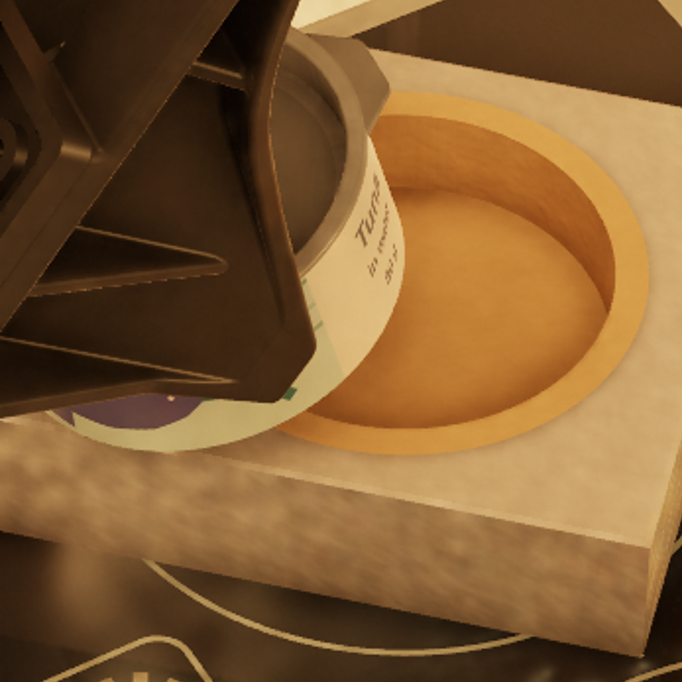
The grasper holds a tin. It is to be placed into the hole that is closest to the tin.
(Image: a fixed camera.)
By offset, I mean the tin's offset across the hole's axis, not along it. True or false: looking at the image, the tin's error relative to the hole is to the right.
False

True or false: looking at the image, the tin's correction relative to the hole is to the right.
True

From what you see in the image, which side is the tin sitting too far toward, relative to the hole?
The left

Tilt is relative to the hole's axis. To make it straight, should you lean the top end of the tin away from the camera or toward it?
away

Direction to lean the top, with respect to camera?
Away from the camera.

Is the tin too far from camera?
No

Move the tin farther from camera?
Yes

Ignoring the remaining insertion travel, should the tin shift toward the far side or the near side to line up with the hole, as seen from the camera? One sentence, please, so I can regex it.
It should shift toward the far side.

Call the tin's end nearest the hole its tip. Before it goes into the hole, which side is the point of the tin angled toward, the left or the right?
It's angled toward the right.

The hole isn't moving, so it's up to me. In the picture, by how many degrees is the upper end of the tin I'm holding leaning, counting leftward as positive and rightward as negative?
14°
